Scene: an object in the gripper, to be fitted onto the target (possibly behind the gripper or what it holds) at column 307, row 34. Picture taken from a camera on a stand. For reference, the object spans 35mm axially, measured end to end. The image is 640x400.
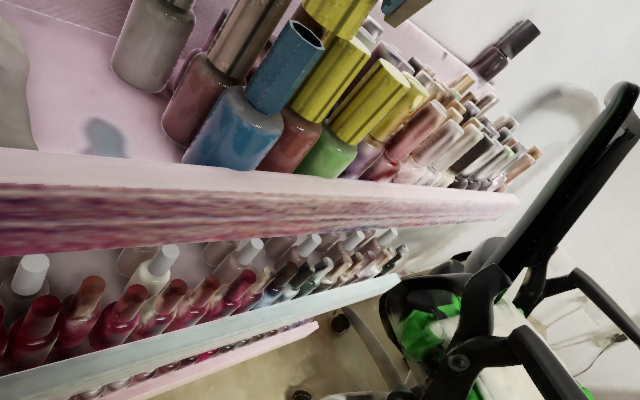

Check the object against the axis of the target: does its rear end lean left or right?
Left
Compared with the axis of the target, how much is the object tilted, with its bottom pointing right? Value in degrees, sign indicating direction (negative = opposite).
3
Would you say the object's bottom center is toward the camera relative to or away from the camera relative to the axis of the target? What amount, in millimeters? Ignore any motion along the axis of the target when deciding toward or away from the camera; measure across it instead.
Toward, 2 mm
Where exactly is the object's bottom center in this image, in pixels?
[327, 21]
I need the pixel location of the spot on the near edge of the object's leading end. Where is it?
[323, 27]
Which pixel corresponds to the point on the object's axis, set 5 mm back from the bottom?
[335, 8]
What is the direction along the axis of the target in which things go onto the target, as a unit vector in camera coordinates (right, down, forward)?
[-0.60, 0.61, 0.52]
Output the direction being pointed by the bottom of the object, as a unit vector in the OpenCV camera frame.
[-0.55, 0.64, 0.53]
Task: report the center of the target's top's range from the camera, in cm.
14.5 cm
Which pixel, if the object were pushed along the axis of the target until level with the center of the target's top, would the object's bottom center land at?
[313, 41]
